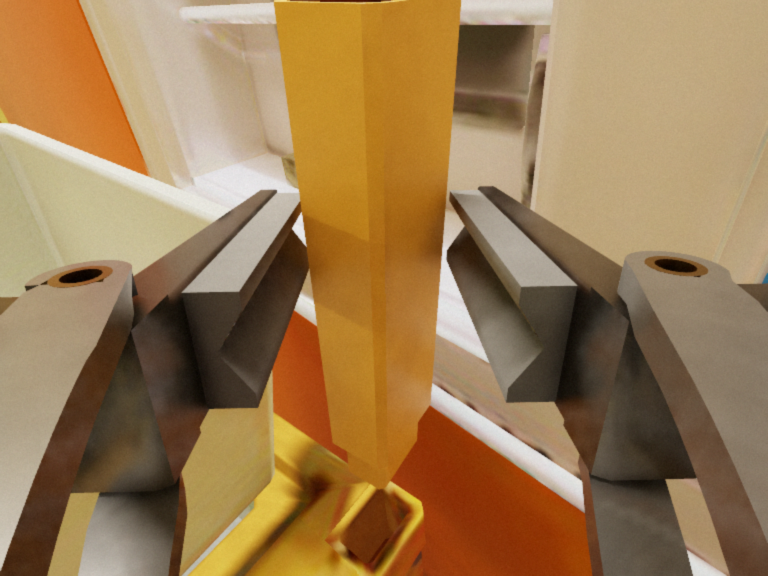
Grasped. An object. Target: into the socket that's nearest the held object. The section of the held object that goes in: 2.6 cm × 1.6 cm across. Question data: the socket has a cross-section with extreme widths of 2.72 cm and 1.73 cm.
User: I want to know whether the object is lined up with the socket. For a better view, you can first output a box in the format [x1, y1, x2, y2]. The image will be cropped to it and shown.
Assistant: [270, 170, 670, 570]
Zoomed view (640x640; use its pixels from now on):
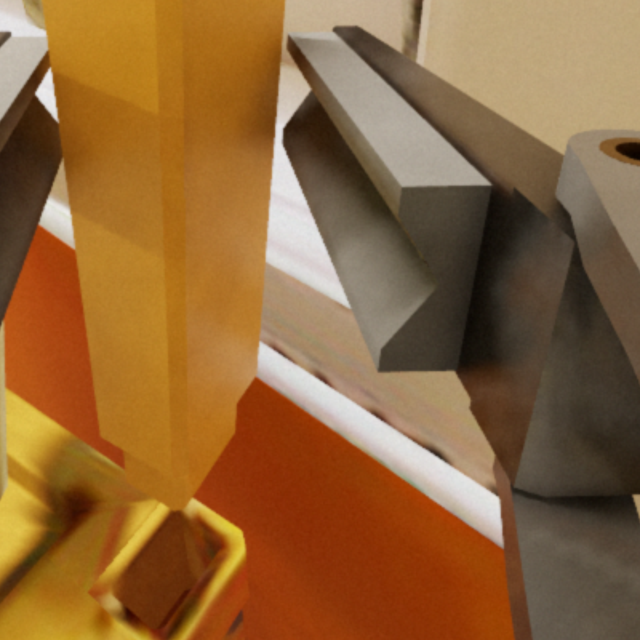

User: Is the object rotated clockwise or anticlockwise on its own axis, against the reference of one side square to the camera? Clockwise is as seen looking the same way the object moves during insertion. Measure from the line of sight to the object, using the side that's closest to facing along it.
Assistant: clockwise

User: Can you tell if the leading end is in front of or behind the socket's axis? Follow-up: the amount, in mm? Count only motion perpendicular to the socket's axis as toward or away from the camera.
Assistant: 7.4 mm behind

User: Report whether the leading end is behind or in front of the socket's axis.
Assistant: behind

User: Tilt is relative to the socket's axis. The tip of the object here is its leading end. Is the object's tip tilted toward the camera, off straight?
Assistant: No.

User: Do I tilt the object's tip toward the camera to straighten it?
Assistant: Yes.

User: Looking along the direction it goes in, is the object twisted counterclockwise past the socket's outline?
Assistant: Yes.

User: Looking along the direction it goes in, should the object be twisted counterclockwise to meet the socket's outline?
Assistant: No.

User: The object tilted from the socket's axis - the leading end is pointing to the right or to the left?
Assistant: left
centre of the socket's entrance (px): x=167, y=565
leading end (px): x=181, y=451
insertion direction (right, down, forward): [0.09, 0.82, 0.57]
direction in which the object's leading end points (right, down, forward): [0.01, 0.81, 0.59]
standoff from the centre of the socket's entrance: 33.9 mm
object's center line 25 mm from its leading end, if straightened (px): x=171, y=380
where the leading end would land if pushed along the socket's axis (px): x=193, y=529
